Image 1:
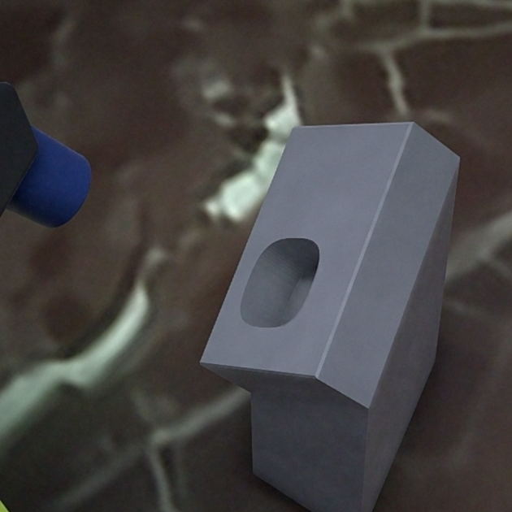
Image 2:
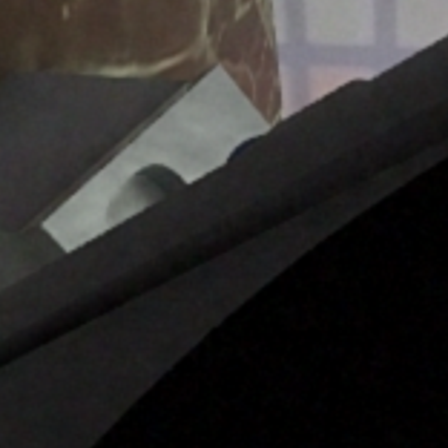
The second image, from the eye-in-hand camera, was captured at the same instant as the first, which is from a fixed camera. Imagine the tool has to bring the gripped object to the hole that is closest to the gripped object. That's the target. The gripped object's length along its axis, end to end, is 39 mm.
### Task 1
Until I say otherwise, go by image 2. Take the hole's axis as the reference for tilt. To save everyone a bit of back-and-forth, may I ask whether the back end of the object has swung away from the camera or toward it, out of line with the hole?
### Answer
Toward
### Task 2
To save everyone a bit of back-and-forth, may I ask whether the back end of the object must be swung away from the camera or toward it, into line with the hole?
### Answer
Away
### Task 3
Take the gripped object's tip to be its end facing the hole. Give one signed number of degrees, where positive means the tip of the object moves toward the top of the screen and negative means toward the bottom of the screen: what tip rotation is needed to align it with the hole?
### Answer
-7
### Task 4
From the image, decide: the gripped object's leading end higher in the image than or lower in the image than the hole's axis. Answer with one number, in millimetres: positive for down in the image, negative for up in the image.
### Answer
+1
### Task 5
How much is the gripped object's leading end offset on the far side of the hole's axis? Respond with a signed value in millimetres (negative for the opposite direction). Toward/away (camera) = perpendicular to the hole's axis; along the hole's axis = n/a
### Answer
-7
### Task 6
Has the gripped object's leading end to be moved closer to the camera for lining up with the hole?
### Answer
no
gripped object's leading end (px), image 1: [63, 191]
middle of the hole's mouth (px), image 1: [279, 282]
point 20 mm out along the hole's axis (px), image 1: [214, 241]
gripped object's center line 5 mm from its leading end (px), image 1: [44, 181]
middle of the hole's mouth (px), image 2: [157, 216]
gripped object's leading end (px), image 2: [264, 186]
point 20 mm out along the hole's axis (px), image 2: [198, 203]
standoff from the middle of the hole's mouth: 56 mm
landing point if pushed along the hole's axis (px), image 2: [129, 227]
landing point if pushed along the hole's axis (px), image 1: [260, 309]
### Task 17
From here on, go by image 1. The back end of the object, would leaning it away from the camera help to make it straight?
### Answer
Yes
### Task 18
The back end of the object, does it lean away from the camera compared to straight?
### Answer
No
